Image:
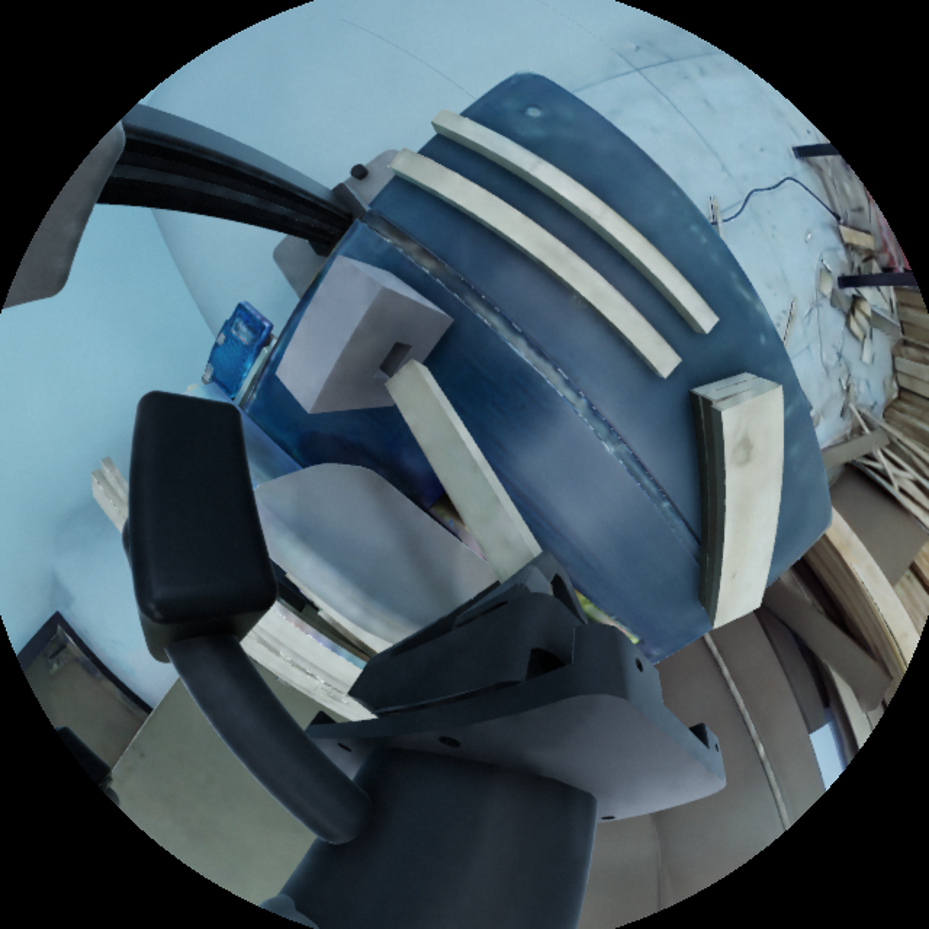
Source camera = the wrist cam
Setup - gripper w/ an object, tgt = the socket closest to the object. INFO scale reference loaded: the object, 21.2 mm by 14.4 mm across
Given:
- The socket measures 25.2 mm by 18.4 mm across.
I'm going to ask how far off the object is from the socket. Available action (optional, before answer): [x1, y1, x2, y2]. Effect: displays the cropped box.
[250, 280, 480, 510]
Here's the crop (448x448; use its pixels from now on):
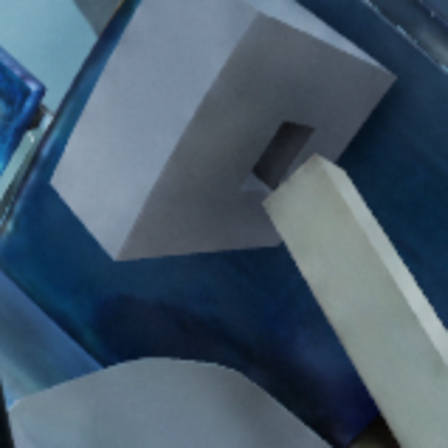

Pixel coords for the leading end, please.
x=303, y=185

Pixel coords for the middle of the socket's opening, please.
x=278, y=158

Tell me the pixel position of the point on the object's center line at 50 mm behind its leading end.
x=383, y=319

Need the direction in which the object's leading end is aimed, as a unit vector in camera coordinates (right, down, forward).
[-0.49, -0.80, 0.35]

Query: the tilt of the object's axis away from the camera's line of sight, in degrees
51°

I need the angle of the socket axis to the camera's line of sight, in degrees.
61°

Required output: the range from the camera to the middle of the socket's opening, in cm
20.3 cm

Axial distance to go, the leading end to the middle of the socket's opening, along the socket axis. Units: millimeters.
15 mm

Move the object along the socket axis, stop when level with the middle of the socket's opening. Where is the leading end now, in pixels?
x=269, y=155

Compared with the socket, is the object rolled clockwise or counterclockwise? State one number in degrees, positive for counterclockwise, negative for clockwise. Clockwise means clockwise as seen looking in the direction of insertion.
-7

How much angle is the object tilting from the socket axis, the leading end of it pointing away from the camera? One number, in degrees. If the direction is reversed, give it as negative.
14

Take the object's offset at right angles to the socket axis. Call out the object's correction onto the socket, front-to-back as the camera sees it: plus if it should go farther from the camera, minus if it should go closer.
+5 mm

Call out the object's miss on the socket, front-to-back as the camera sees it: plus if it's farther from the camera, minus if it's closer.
-5 mm
